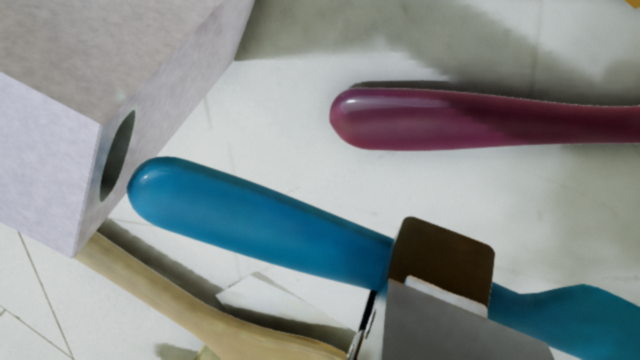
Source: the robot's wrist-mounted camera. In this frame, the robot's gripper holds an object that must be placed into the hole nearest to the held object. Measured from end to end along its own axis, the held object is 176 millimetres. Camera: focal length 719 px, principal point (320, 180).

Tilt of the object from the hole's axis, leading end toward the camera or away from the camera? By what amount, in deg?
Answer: Toward, 3°
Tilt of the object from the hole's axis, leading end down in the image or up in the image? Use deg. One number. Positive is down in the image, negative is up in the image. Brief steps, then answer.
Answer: Leading end at (129, 181)
50 mm back along its center line: (330, 252)
If it were straight, that would be at (319, 281)
The difference has a component of 30.6 px up in the image
At about 4.26 px/mm, that's 30.6 / 4.26 = 7.2 mm
Its rear end leans asin(7.2 / 50) = 8° that way, so its leading end points down in the image
=> 8
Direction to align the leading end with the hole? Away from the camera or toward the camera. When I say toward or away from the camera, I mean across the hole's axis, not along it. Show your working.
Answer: Leading end at (129, 181), hole at (116, 159)
Gap along the axis ≈ 3.4 mm
Pushed straight in, it lands at (116, 174)
Its miss has a component of 7.8 px away from the camera
Scale that way ≈ 1.04 px/mm
Offset = 7.8 / 1.04 = 7.5 mm
=> Toward
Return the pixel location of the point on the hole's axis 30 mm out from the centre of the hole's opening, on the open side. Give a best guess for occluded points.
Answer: (235, 221)
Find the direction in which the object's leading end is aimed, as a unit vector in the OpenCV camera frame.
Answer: [-0.94, -0.34, -0.09]
